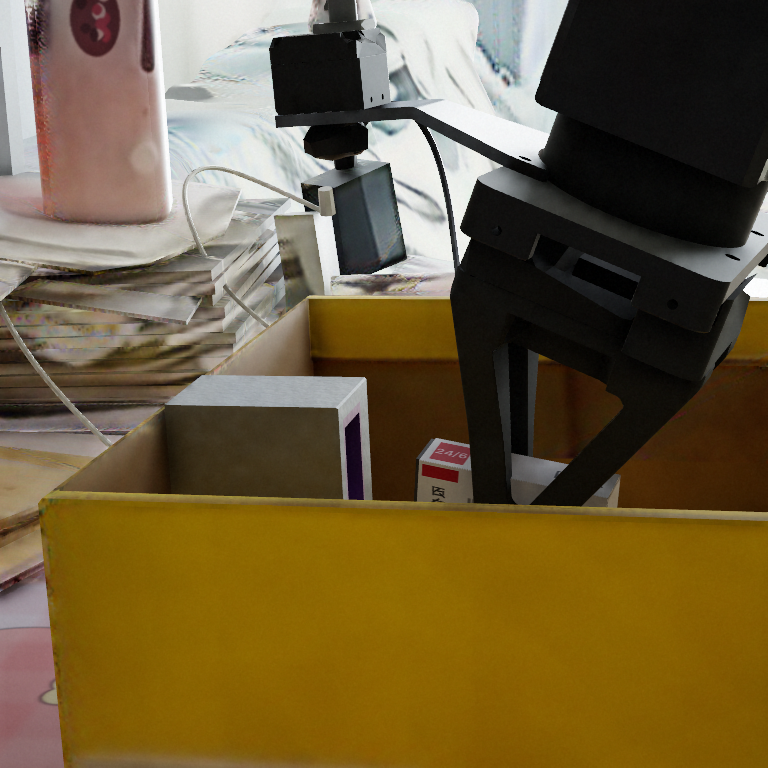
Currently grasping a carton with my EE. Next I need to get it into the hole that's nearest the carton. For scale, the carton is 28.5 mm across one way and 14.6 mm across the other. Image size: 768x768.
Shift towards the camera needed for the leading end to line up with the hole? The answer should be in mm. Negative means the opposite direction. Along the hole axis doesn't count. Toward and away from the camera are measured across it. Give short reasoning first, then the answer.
Leading end at x=421, y=493, hole at x=354, y=471
Gap along the axis ≈ 20.6 mm
Pushed straight in, it lands at x=349, y=491
Its miss has a component of 4.8 px nearer to the camera
Scale that way ≈ 0.88 px/mm
Offset = 4.8 / 0.88 = 5.5 mm
Answer: -5.5

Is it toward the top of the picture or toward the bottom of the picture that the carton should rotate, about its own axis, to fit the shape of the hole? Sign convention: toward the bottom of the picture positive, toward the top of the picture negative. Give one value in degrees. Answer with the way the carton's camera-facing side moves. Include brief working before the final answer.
Across its leading end, its midline runs from x=418, y=538 to x=423, y=447
Matched to the hole, that would run from x=416, y=541 to x=426, y=445
So it's rolled about 9° toward the bottom of the picture
Answer: -9

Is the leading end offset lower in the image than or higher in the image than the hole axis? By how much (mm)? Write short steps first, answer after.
Leading end at x=421, y=493, hole at x=354, y=471
Gap along the axis ≈ 20.6 mm
Pushed straight in, it lands at x=349, y=491
Its miss has a component of 19.7 px toward the bottom of the picture
Scale that way ≈ 3.56 px/mm
Offset = 19.7 / 3.56 = 5.5 mm
Answer: lower, 5.5 mm

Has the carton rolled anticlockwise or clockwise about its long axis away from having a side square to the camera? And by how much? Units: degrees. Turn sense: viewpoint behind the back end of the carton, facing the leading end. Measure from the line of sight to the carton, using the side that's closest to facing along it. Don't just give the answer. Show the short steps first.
Across its leading end, its midline runs from x=418, y=538 to x=423, y=447
Square to the camera, that would run from x=410, y=543 to x=431, y=443
So it's rolled about 30° anticlockwise
Answer: anticlockwise, 30°

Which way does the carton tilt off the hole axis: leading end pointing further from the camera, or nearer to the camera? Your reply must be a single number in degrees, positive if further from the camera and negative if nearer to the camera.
3

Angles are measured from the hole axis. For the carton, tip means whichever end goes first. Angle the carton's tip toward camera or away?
toward

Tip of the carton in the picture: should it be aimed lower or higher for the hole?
lower

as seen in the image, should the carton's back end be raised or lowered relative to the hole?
it should be raised.

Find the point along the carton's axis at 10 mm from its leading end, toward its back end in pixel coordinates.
x=455, y=500

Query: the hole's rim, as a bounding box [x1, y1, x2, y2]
[344, 411, 364, 533]

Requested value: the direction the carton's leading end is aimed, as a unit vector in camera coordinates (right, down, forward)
[-0.94, -0.18, 0.29]

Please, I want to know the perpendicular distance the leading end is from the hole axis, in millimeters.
7.7 mm
